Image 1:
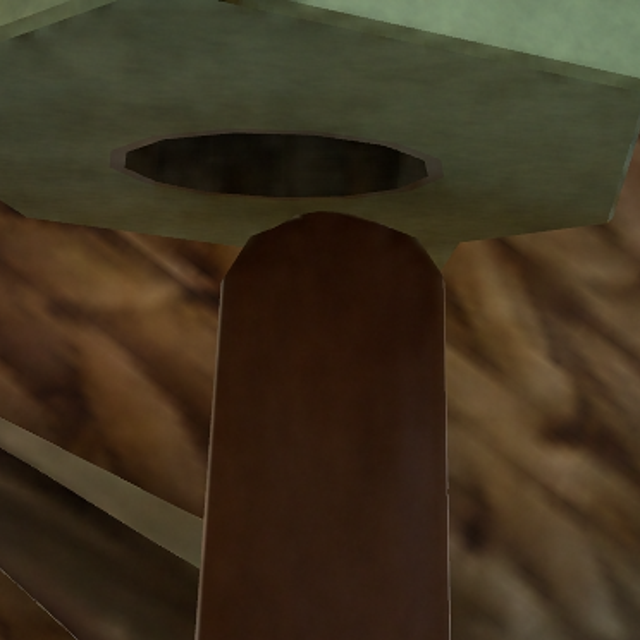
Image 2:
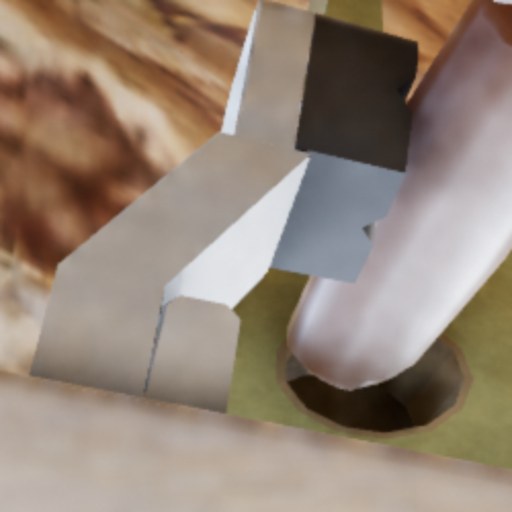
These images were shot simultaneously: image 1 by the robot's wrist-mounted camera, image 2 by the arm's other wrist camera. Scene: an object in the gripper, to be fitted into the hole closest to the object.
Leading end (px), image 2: [349, 350]
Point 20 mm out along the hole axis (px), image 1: [256, 433]
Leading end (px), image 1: [332, 231]
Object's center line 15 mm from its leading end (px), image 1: [326, 431]
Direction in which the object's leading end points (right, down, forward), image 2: [-0.32, 0.36, 0.87]
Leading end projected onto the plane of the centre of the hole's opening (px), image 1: [335, 171]
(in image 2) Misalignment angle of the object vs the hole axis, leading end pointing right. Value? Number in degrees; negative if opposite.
+1
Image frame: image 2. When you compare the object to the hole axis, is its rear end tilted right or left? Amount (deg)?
1 degree left
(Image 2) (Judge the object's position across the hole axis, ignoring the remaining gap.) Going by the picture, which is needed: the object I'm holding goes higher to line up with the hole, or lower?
lower
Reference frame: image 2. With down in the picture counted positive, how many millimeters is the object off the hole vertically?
-1 mm
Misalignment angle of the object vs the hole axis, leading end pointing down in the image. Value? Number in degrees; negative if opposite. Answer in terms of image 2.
-2
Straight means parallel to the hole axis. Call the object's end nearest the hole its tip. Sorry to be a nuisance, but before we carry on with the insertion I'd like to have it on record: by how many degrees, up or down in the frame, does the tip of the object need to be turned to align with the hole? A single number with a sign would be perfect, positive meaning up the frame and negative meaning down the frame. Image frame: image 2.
-2°
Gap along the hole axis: 5 mm
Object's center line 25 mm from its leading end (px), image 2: [395, 280]
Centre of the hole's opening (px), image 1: [272, 168]
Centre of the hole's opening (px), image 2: [376, 372]
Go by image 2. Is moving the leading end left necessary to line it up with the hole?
No
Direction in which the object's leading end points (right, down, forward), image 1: [0.03, -0.98, 0.19]
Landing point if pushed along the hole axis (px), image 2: [340, 363]
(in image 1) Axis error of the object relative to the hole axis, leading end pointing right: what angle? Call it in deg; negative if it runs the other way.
-1
